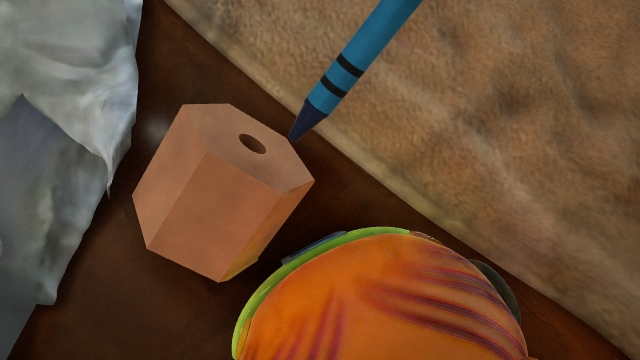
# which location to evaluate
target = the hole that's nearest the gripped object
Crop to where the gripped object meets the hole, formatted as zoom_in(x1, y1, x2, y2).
zoom_in(160, 40, 390, 270)
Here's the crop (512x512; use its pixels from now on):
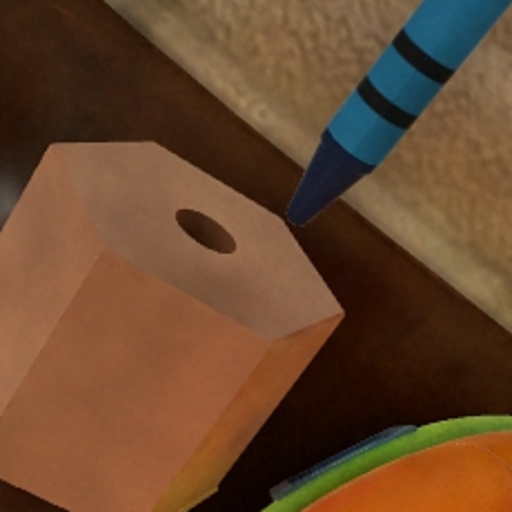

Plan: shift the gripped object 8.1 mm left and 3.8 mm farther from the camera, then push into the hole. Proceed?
No. Tilt the gripped object's rear end 3.3 degrees left and 3.8 degrees farther from the camera, pivoting on its leading end. Then make that move, and push it straight in.

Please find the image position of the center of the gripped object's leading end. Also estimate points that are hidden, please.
(292, 221)

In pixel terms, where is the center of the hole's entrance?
(206, 231)

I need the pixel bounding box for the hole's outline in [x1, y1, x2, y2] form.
[175, 208, 236, 253]

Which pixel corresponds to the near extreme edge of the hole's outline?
(197, 242)

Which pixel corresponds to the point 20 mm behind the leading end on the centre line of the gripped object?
(394, 93)

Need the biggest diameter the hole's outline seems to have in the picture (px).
71

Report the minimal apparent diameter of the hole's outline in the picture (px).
27

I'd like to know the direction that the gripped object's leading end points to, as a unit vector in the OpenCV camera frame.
[-0.60, 0.68, 0.42]

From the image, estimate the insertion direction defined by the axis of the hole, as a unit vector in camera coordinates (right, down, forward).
[-0.56, 0.74, 0.37]

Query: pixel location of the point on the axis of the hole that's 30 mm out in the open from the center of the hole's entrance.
(337, 31)

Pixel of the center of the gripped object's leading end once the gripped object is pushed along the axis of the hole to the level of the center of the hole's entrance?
(253, 277)
